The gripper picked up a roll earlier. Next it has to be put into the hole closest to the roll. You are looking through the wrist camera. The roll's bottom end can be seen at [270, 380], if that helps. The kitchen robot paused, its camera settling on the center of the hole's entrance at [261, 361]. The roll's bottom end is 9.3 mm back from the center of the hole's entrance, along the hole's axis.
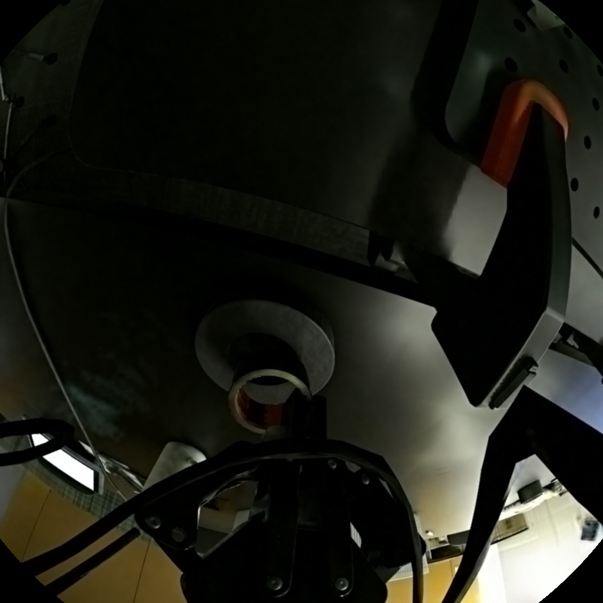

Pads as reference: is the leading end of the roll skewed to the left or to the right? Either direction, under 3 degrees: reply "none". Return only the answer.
none
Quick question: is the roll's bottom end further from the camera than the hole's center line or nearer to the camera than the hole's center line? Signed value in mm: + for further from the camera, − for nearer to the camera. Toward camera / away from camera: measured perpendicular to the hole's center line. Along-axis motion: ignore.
5.7
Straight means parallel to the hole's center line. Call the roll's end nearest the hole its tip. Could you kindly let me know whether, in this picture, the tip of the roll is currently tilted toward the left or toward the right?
The tip is tilted toward the left.
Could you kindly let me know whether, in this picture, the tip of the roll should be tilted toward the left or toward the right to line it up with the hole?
The tip should be tilted toward the right.
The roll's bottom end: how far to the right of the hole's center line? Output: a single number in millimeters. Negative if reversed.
8.1
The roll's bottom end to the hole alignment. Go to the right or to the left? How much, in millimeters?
Left, 8.1 mm
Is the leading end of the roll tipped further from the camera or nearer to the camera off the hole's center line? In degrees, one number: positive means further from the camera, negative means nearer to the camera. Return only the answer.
18.7
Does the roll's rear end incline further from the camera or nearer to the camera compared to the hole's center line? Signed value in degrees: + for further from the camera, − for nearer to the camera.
-18.7
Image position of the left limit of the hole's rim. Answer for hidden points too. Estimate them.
[225, 352]
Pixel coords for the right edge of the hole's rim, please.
[298, 370]
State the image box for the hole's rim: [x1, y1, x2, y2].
[226, 332, 299, 385]
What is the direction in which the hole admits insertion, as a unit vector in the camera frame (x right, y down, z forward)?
[0.06, -0.52, 0.85]
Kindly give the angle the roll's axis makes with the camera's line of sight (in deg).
31.2 degrees
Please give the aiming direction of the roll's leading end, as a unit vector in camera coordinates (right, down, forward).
[-0.07, -0.24, 0.97]
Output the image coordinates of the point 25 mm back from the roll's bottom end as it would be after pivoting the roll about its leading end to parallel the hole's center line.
[264, 412]
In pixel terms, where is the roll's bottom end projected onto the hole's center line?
[259, 372]
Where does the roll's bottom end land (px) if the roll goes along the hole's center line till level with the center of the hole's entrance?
[272, 370]
